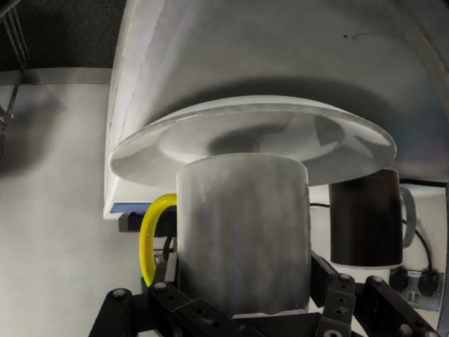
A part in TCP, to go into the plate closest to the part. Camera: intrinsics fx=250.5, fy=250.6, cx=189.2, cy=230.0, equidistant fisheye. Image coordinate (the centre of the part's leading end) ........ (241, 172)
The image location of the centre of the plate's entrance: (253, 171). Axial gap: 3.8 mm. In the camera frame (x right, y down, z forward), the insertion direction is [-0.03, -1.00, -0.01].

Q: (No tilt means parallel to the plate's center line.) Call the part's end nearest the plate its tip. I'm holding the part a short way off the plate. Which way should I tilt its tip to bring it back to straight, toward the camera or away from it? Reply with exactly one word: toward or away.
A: toward
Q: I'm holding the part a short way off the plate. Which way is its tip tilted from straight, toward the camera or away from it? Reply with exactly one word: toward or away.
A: away
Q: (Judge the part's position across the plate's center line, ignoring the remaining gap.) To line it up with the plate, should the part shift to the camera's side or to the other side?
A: the other side
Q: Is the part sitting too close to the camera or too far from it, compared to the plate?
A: Too close
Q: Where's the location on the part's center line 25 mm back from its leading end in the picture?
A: (243, 212)
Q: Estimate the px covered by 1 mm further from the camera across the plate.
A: 0.3
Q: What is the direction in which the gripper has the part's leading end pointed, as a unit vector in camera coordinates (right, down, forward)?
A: [-0.02, -1.00, 0.02]
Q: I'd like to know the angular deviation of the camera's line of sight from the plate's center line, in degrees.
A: 77
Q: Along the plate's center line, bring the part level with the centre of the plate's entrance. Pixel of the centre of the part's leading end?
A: (241, 166)
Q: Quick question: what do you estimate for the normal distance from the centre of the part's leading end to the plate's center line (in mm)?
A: 17
